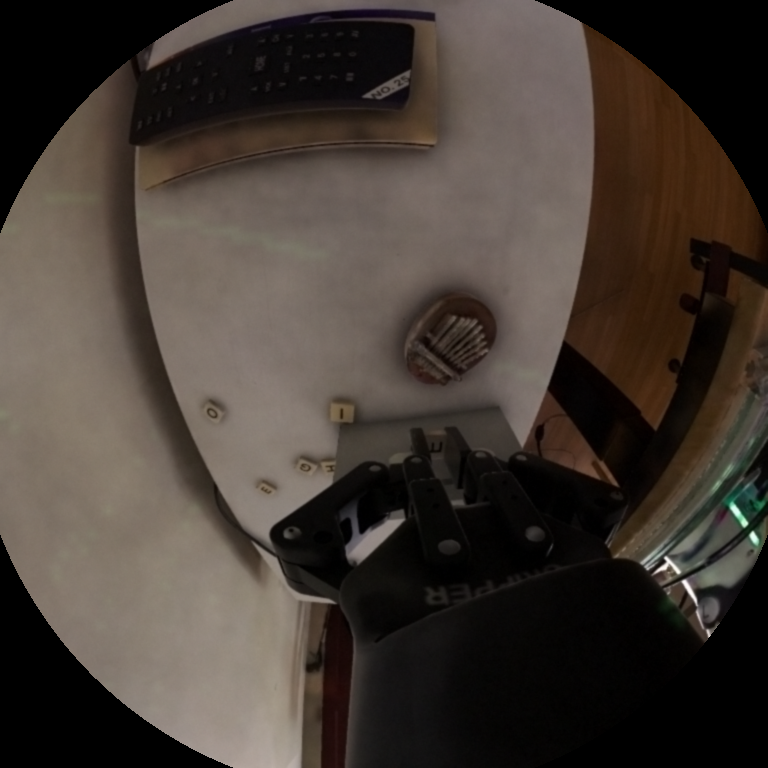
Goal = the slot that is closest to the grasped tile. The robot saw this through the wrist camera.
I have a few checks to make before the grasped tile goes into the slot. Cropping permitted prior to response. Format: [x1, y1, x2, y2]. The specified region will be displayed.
[380, 390, 490, 500]
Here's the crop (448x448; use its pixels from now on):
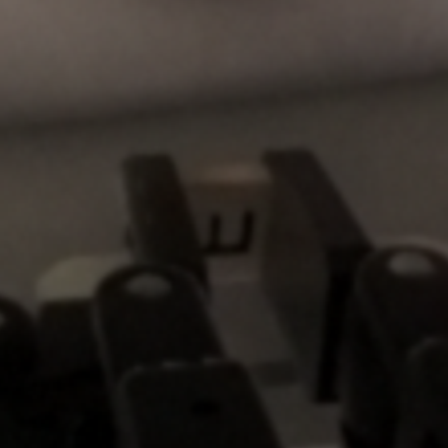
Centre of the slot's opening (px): (275, 373)
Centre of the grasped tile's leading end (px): (206, 275)
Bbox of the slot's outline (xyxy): [214, 352, 336, 394]
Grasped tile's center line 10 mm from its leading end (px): (211, 224)
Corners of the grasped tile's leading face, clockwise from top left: (142, 268), (265, 262), (271, 282), (145, 288)
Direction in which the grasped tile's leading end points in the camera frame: [0.02, 0.90, 0.44]
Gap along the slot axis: 24.5 mm
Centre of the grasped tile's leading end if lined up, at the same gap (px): (281, 276)

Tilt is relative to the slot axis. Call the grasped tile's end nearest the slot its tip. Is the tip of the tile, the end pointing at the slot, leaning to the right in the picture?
No

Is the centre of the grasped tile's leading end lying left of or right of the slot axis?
Left

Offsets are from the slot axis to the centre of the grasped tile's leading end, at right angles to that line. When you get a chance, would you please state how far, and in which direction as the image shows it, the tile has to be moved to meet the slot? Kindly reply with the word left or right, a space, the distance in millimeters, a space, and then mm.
right 11.3 mm

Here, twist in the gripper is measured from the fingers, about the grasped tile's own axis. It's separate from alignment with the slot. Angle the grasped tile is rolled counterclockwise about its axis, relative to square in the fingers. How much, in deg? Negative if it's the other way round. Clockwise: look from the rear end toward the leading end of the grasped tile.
0

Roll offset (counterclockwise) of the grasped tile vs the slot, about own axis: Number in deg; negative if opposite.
0
